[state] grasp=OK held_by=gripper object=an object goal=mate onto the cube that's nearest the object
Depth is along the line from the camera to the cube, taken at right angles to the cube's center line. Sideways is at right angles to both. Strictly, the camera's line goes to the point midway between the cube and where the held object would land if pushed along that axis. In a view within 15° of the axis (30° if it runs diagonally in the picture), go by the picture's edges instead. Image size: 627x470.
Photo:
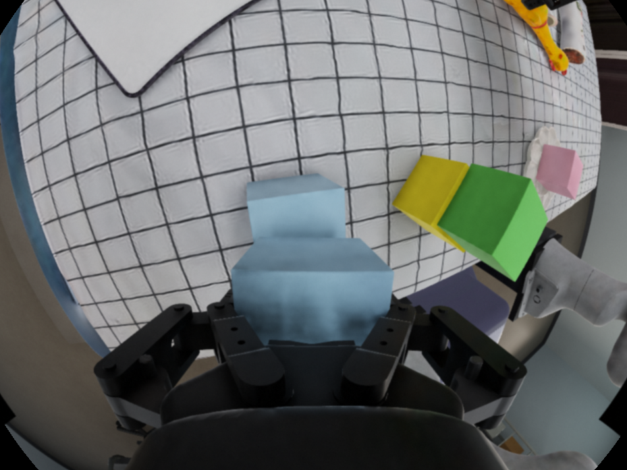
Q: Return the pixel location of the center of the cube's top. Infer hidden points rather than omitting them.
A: (301, 240)

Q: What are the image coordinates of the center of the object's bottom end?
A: (309, 285)

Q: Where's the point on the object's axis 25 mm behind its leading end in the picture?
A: (309, 301)

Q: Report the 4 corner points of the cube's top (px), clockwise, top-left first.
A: (246, 201), (345, 187), (347, 271), (262, 288)

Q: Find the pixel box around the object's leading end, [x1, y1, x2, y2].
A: [258, 236, 360, 326]

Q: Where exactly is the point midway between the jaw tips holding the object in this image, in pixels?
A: (310, 296)

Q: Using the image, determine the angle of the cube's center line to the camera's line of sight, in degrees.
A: 26

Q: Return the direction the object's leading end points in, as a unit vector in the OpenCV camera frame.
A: [-0.04, -0.16, 0.99]

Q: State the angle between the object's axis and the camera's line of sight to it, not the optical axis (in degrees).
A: 23

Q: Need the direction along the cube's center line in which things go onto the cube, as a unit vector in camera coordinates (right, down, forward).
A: [-0.26, -0.34, 0.90]

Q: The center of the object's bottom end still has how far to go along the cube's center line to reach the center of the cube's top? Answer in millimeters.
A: 23.3 mm

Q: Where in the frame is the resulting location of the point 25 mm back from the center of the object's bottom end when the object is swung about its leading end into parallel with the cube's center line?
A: (318, 306)

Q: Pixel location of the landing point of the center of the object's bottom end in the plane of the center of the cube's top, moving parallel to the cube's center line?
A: (301, 269)

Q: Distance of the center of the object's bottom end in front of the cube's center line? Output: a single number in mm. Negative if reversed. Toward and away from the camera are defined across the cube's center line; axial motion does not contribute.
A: -23.5

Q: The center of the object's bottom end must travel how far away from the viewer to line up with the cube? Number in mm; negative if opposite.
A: -23.5

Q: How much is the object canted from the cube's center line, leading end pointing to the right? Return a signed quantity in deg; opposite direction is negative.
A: 7

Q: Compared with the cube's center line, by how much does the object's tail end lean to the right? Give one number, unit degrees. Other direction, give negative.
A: -7

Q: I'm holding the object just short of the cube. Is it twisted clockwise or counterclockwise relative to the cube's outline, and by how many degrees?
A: Clockwise, 7 degrees.

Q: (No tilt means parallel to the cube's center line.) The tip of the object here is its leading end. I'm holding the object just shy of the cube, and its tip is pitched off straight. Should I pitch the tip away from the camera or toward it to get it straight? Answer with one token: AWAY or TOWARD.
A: TOWARD

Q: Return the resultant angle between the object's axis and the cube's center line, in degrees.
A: 17
